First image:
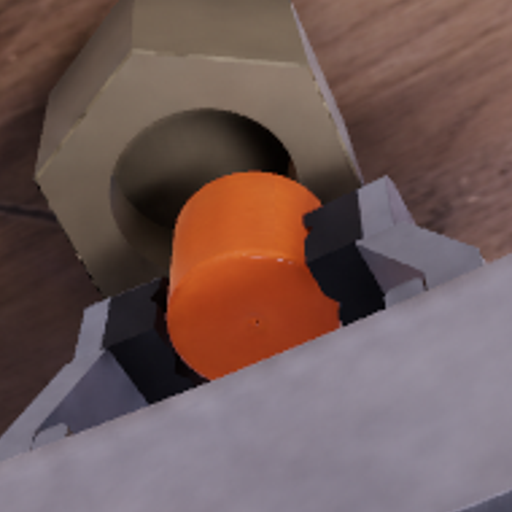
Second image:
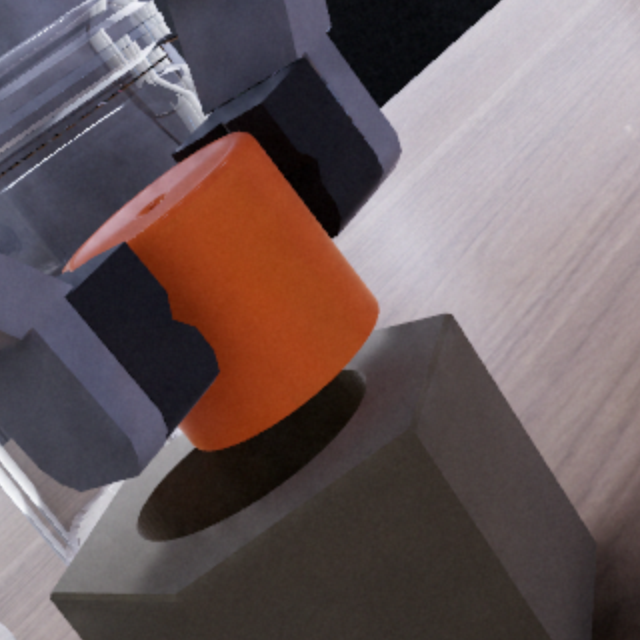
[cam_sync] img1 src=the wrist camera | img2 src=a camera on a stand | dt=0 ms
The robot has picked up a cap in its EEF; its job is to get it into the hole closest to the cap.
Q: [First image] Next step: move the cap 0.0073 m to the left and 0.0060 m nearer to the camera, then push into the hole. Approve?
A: Not yet. Tilt the cap's back end 4° to the right, pivoting on its leading end. Then make that move, and push it straight in.
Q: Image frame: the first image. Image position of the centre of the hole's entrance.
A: x=204, y=194
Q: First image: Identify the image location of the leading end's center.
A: x=253, y=240
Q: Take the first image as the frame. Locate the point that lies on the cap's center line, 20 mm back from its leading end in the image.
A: x=253, y=309
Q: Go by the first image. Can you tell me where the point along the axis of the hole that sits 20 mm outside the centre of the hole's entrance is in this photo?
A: x=209, y=256
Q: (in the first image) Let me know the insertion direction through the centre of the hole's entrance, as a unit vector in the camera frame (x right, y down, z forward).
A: [-0.09, -0.34, 0.94]
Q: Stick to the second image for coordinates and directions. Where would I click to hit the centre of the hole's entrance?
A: x=249, y=451
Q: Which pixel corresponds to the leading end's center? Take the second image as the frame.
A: x=283, y=371
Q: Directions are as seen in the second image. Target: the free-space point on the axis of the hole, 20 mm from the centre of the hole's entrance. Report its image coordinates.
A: x=153, y=314
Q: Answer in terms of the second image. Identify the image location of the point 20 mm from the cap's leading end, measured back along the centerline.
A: x=175, y=234
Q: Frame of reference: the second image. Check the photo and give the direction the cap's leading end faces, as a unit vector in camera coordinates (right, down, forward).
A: [0.60, 0.74, 0.30]
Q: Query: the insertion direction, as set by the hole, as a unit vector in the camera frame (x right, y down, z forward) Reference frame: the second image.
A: [0.55, 0.79, 0.27]
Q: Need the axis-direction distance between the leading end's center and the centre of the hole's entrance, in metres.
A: 0.0068 m
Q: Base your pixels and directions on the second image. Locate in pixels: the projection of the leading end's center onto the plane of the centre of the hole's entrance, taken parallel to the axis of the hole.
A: x=315, y=418
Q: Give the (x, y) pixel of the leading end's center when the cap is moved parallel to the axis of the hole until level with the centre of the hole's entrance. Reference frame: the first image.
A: x=250, y=220
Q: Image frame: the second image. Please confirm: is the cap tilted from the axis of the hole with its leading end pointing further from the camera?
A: yes
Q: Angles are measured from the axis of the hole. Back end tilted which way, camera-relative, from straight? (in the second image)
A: Toward the camera.
